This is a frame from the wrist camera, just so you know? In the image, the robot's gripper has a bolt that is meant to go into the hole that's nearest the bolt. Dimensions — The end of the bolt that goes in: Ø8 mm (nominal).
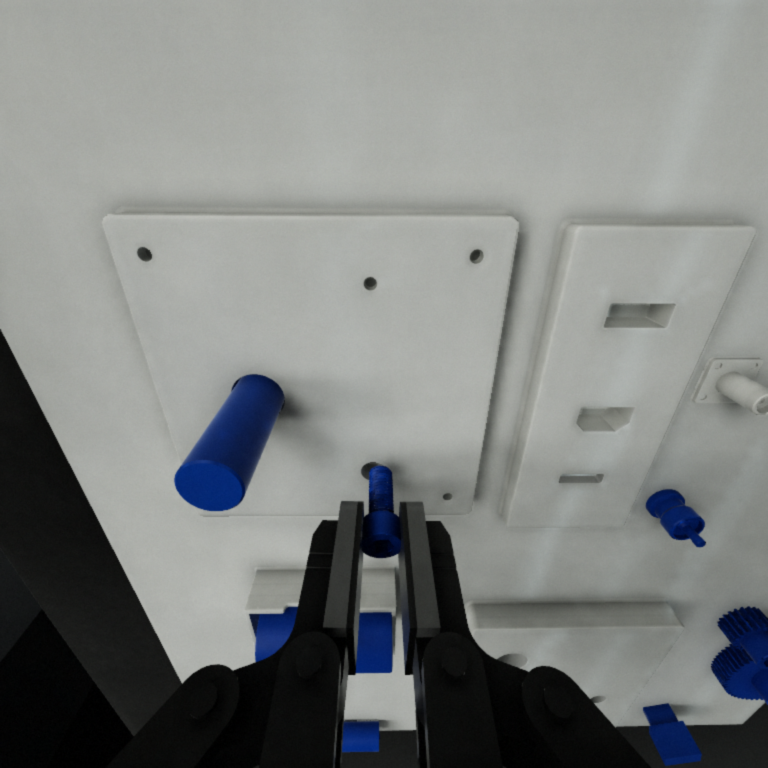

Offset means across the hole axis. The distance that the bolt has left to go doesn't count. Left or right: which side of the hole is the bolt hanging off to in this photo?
right

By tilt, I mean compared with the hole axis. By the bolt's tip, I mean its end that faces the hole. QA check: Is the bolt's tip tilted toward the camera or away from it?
The tip is tilted 6.0° toward the camera.

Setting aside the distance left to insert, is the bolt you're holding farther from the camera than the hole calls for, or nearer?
Nearer
